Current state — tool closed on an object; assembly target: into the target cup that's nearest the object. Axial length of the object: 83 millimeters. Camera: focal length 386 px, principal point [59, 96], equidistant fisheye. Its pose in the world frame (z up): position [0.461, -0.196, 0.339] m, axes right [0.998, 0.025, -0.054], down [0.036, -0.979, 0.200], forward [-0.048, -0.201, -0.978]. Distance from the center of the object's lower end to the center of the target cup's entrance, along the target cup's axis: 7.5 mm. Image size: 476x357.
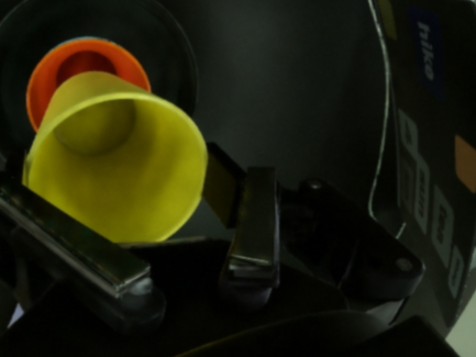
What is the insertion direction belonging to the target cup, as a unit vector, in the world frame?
[0.00, 0.00, -1.00]
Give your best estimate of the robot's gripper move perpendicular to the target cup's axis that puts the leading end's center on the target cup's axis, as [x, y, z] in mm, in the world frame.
[-2.6, 6.3, 0.0]
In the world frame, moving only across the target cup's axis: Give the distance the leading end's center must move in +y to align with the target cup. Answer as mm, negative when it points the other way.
6.3
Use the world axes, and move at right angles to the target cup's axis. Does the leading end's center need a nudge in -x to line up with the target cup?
yes
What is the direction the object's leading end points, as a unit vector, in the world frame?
[-0.10, 0.10, -0.99]
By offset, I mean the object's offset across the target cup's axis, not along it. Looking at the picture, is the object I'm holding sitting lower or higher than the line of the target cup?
lower
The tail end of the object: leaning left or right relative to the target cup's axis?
right
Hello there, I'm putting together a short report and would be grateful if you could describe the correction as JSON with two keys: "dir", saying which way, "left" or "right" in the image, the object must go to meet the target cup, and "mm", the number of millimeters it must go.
{"dir": "left", "mm": 2.4}
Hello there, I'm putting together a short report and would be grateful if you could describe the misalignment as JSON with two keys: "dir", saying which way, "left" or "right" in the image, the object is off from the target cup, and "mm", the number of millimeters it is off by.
{"dir": "right", "mm": 2.4}
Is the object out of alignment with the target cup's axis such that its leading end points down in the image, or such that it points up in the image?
up
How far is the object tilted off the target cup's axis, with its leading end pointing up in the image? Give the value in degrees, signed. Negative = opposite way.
6
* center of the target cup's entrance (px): [89, 102]
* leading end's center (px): [93, 115]
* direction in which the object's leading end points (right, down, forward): [-0.05, -0.30, 0.95]
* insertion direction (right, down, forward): [0.05, -0.20, 0.98]
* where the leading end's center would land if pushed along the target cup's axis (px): [92, 112]
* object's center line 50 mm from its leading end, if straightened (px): [96, 140]
